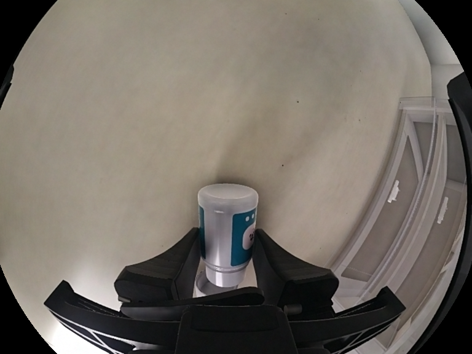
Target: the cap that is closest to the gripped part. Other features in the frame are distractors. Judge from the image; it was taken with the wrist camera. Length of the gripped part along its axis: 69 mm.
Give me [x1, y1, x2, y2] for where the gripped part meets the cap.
[140, 160, 300, 320]
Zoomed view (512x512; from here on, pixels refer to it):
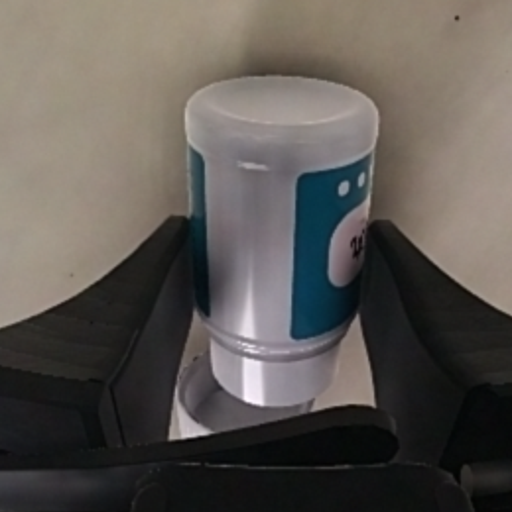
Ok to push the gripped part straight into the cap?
No. Shift the gripped part 7.1 mm left. Then guide it straight in.
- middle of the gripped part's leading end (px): (275, 361)
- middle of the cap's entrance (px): (246, 387)
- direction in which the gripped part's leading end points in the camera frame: [-0.04, 0.98, 0.21]
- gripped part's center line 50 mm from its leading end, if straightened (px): (281, 183)
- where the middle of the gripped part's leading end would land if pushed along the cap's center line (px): (274, 387)
